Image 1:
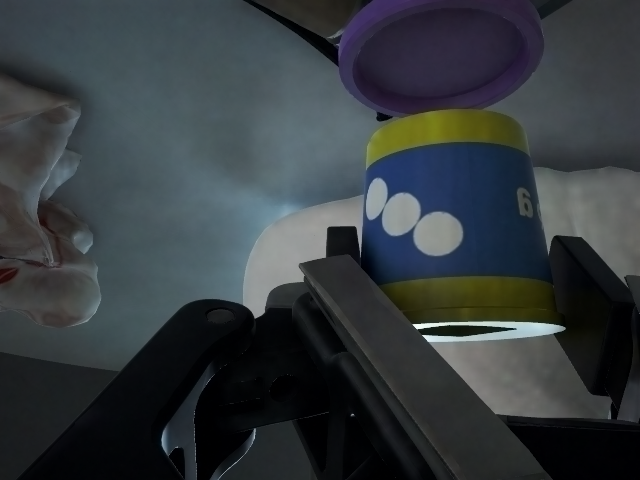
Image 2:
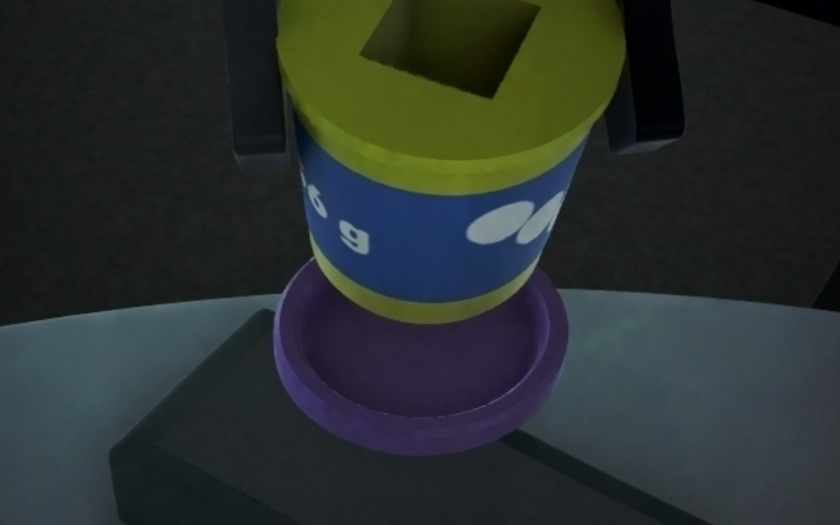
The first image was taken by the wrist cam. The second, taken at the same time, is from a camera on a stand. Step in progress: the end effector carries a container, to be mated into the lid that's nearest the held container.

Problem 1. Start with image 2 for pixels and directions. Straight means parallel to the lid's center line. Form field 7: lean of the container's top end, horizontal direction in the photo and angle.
Right, 2°
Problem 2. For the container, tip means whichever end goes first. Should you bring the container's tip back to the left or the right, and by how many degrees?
The right, 2°
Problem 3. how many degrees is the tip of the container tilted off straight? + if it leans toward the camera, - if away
-9°
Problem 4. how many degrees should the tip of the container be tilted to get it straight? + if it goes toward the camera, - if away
+9°
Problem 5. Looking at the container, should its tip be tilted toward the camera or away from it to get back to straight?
toward
